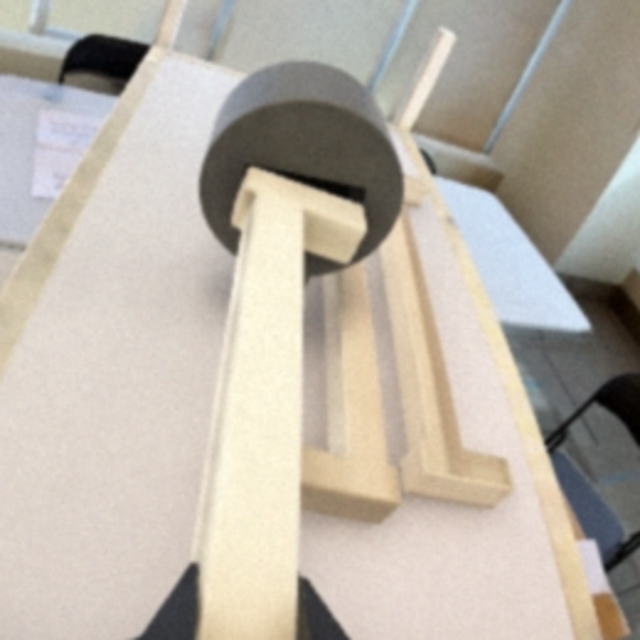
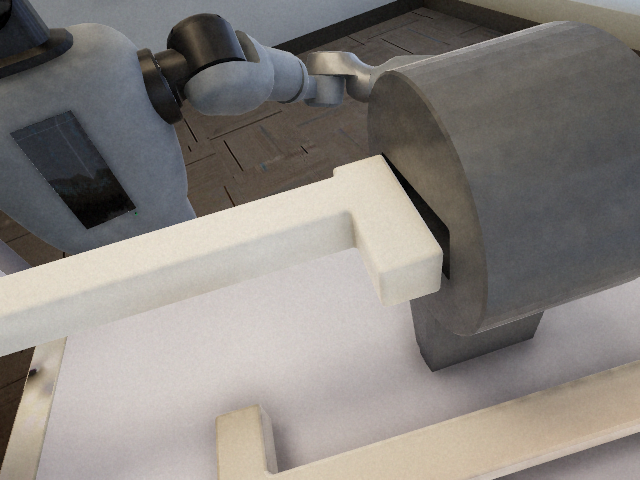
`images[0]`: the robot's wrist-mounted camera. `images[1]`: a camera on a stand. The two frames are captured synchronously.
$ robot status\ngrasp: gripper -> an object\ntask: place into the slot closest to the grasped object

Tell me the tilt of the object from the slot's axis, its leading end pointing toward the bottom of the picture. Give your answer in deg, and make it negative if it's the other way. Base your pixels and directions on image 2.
1

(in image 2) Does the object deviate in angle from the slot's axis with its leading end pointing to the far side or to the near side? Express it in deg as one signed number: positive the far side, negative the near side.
-1

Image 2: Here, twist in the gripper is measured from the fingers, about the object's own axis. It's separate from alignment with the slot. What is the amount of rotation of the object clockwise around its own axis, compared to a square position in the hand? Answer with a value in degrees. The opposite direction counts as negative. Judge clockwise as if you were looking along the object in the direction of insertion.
11

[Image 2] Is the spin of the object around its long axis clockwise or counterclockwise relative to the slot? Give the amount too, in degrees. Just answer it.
8° clockwise

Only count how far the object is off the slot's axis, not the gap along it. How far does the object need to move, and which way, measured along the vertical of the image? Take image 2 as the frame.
1.8 mm toward the top

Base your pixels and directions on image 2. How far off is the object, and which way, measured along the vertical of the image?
1.8 mm toward the bottom
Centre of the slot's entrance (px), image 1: [301, 196]
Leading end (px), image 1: [299, 203]
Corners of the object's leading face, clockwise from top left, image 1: [249, 164], [364, 204], [345, 239], [234, 202]
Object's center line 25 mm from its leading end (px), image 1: [298, 244]
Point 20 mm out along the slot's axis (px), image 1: [302, 228]
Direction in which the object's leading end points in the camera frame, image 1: [0.07, -0.55, 0.84]
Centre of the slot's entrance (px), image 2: [411, 208]
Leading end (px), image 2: [409, 216]
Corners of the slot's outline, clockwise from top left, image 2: [381, 150], [449, 229], [449, 281], [386, 195]
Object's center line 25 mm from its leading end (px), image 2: [324, 242]
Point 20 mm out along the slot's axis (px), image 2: [342, 230]
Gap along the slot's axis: 0.7 mm
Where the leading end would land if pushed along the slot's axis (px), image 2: [411, 215]
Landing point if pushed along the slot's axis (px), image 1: [299, 202]

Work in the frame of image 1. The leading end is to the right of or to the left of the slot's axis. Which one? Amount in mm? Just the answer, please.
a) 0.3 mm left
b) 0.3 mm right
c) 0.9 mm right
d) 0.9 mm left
d

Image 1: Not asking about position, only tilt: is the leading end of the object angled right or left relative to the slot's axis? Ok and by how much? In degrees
1° right

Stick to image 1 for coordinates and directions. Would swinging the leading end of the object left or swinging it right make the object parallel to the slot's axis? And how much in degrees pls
1° left
